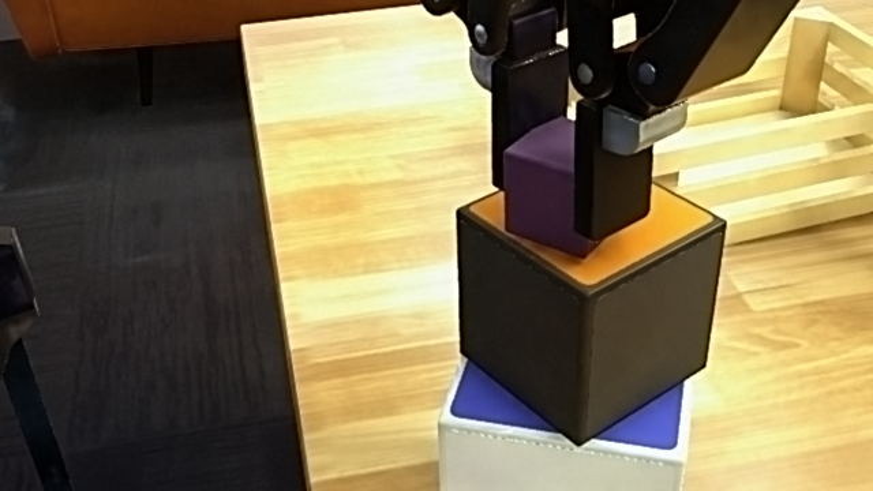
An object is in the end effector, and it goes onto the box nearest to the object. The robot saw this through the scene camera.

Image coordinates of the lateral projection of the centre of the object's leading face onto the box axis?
(589, 208)

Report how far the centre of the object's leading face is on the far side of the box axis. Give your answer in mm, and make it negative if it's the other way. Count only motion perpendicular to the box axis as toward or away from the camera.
-8.8

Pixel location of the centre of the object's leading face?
(567, 224)

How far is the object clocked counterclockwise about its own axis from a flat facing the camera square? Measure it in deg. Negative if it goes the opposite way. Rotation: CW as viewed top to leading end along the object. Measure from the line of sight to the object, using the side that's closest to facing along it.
-30

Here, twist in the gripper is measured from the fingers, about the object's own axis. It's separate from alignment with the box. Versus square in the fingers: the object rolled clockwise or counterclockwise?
counterclockwise

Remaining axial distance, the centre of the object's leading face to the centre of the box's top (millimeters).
1.5 mm

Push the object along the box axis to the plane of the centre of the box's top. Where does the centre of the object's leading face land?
(567, 229)

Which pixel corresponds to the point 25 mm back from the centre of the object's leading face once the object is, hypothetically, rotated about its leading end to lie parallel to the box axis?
(570, 144)

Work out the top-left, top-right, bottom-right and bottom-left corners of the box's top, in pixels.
(453, 207), (591, 145), (730, 218), (587, 295)

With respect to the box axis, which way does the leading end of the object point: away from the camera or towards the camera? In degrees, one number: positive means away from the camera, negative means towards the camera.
0

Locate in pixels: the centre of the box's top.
(589, 212)

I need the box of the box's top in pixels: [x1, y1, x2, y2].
[453, 145, 730, 295]

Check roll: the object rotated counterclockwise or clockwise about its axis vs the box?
counterclockwise

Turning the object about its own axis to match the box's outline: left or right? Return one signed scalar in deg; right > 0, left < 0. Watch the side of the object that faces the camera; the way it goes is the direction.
-16
